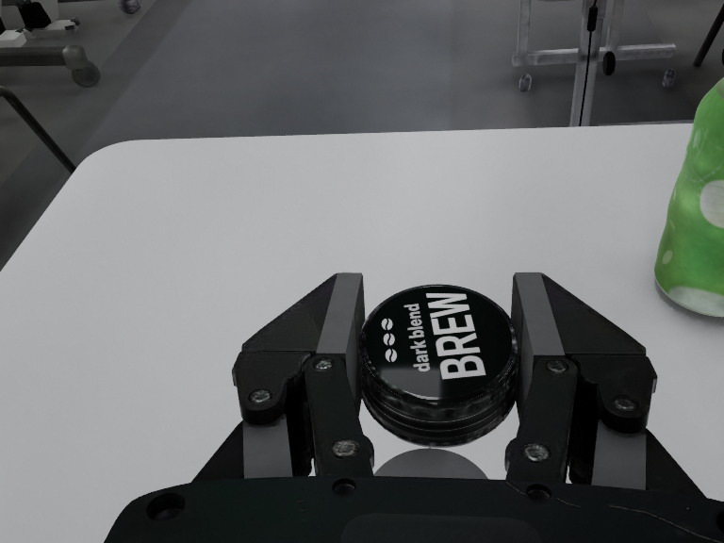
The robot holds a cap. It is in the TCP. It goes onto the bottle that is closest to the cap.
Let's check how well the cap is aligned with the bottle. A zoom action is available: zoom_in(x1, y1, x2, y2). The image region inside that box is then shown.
zoom_in(240, 213, 570, 543)
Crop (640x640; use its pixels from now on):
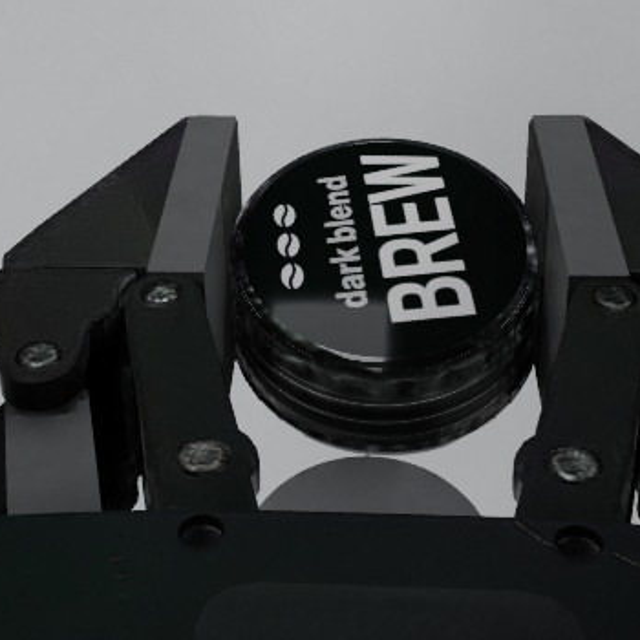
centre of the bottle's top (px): (366, 566)
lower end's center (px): (383, 332)
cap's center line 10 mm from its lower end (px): (382, 282)
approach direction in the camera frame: [0.09, 0.76, 0.65]
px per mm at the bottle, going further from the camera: 7.1
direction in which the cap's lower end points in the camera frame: [0.08, 0.72, 0.69]
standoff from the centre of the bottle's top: 23 mm
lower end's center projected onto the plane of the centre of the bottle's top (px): (386, 438)
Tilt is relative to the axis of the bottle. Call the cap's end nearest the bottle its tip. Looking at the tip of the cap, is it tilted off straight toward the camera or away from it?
Away
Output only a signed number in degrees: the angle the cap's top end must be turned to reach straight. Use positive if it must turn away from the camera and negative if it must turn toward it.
3
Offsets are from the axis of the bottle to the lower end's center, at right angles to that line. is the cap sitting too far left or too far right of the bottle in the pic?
too far right
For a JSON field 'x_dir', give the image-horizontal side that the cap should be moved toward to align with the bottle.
left
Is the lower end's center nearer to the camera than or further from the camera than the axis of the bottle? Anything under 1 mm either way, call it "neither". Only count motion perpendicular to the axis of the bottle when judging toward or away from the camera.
further
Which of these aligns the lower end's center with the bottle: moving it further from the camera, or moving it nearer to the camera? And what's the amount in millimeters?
nearer, 20 mm
